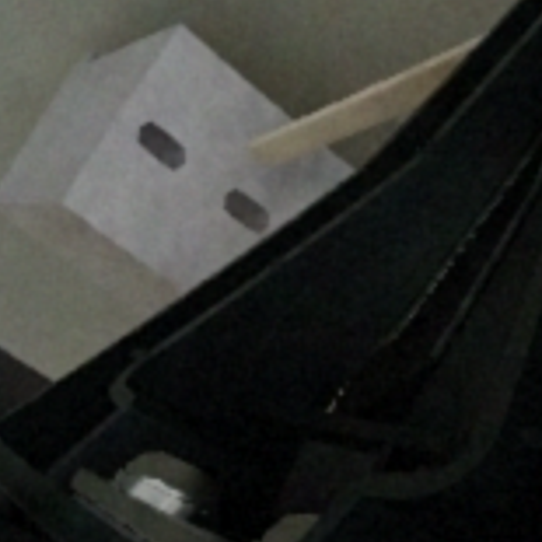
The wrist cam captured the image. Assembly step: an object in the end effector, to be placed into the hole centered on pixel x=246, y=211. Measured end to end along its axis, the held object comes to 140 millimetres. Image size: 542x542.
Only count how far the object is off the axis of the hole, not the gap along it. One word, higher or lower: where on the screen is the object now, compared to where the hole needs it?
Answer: higher

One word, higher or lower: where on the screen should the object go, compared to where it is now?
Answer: lower

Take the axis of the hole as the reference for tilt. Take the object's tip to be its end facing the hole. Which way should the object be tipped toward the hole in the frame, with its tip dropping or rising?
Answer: rising

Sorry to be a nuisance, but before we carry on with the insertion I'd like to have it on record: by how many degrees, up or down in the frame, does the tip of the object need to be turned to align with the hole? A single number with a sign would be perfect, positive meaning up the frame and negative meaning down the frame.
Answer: +10°

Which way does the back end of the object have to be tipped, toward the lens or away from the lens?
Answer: Toward the lens
